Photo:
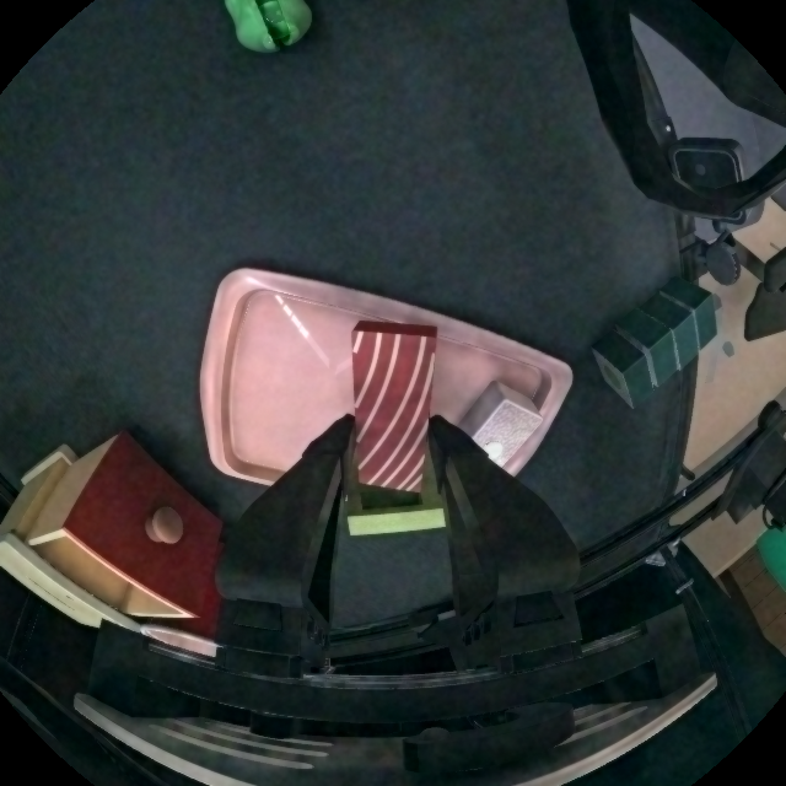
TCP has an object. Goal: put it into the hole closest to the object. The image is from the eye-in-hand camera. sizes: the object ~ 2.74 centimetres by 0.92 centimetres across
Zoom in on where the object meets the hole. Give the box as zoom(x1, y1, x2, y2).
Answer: zoom(260, 220, 570, 530)
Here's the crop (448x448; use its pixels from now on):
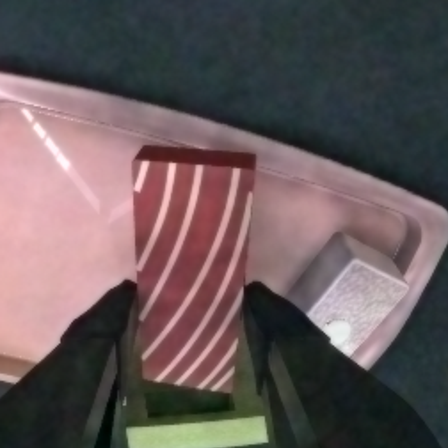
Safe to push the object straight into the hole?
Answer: No. Roll the object 16° anticlockwise, as seen from its rear end. Move the object 0.0008 m toward the viewer. Then push it straight in.
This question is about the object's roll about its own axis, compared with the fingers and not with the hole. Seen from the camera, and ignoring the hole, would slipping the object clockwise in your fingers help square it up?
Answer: No
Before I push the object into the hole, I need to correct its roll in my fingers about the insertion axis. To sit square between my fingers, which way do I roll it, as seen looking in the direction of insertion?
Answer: Counterclockwise
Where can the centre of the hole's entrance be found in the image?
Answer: (189, 401)
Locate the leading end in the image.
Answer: (189, 376)
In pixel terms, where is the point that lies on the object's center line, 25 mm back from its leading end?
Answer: (191, 316)
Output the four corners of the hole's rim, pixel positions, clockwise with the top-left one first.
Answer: (144, 392), (230, 385), (235, 410), (145, 418)
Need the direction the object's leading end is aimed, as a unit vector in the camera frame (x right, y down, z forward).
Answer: [-0.02, 0.83, 0.56]
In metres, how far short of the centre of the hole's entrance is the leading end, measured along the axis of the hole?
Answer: 0.0119 m
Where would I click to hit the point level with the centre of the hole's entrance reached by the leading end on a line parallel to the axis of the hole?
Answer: (189, 400)
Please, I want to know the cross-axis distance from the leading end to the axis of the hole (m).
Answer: 0.0008 m
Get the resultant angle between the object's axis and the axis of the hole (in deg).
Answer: 1°
